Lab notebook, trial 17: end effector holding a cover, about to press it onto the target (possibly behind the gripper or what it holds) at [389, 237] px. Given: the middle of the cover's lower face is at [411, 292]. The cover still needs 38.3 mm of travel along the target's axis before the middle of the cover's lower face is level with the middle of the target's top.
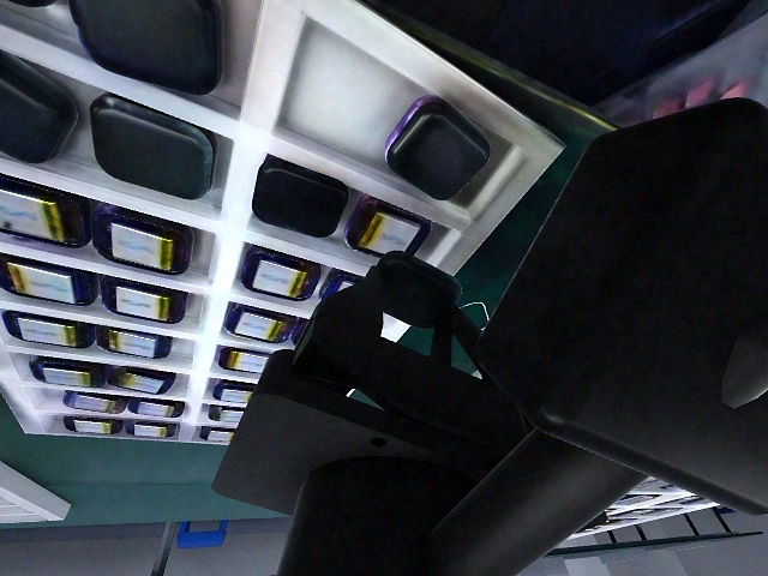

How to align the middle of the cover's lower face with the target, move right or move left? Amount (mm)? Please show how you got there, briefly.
Leading end at [411, 292], target at [389, 237]
Gap along the axis ≈ 38.3 mm
Pushed straight on, it lands at [401, 245]
Its miss has a component of 10.8 px right
Scale that way ≈ 1.68 px/mm
Offset = 10.8 / 1.68 = 6.4 mm
=> Left, 6.4 mm

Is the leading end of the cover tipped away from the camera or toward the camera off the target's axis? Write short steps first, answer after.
Leading end at [411, 292]
10 mm back along its center line: [410, 302]
If it were straight, that would be at [414, 306]
The difference has a component of 3.5 px toward the camera
At about 1.26 px/mm, that's 3.5 / 1.26 = 2.8 mm
Its back end leans asin(2.8 / 10) = 16° that way, so its leading end points away from the camera
=> Away

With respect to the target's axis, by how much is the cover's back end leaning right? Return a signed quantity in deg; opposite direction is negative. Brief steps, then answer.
Leading end at [411, 292]
10 mm back along its center line: [410, 302]
If it were straight, that would be at [414, 306]
The difference has a component of 3.5 px left
At about 1.99 px/mm, that's 3.5 / 1.99 = 1.8 mm
Its back end leans asin(1.8 / 10) = 10° that way, so its leading end points right
=> -10

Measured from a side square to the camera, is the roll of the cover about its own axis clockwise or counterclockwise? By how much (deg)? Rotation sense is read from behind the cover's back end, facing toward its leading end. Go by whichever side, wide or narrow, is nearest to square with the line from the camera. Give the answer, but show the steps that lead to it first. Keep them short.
Across its leading end, its midline runs from [372, 272] to [449, 310]
Square to the camera, that would run from [368, 287] to [455, 296]
So it's rolled about 24° clockwise
=> Clockwise, 24°

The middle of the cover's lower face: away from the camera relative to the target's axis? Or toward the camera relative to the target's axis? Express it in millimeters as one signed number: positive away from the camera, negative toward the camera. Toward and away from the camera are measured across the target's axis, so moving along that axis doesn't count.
7.8

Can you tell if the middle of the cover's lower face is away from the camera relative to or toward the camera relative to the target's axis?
Away

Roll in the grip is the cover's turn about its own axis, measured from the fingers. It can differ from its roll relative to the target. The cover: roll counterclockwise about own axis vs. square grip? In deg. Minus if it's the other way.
1
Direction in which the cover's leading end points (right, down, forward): [0.13, -0.54, 0.83]
